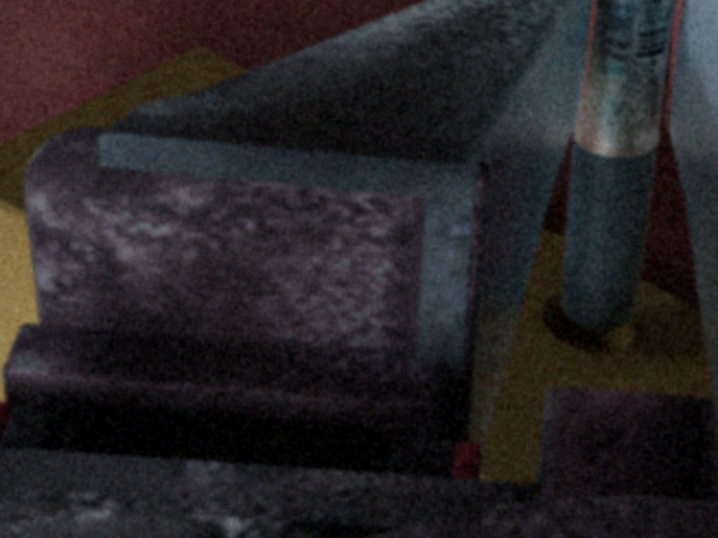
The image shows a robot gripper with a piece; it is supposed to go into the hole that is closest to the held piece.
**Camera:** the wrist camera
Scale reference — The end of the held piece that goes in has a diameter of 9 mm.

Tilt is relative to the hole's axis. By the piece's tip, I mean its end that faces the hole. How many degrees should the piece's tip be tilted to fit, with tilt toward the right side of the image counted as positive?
-10.7°
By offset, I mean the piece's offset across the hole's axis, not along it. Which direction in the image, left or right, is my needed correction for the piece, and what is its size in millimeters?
Left, 0.8 mm
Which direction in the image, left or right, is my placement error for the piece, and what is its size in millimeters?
Right, 0.8 mm
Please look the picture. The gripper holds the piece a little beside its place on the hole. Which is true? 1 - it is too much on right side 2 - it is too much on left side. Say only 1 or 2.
1
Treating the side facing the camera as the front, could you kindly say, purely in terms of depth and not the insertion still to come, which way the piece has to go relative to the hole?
Toward the back
